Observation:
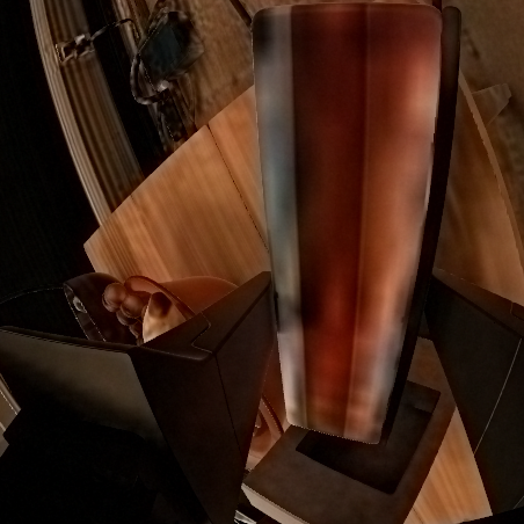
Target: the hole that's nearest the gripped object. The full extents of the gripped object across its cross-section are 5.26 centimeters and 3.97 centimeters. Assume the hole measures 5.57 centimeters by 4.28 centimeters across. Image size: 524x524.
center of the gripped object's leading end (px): (352, 387)
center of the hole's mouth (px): (373, 421)
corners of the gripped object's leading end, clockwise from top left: (326, 337), (405, 352), (386, 448), (288, 425)
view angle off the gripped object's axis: 36°
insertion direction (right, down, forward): [0.04, 0.89, 0.46]
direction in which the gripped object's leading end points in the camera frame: [0.01, 0.88, 0.48]
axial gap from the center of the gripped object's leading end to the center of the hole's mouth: 0.008 m
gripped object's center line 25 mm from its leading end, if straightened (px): (354, 348)
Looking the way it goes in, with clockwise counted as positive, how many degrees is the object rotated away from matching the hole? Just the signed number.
-14
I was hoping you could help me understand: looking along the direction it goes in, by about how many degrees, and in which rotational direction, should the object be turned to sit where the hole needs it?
14° clockwise
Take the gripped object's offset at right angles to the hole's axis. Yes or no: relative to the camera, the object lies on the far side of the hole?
Yes
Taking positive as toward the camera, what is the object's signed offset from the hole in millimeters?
-12 mm
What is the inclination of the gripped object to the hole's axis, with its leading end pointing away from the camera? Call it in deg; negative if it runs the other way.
1
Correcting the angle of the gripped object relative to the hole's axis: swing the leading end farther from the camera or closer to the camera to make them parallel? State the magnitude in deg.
1° closer
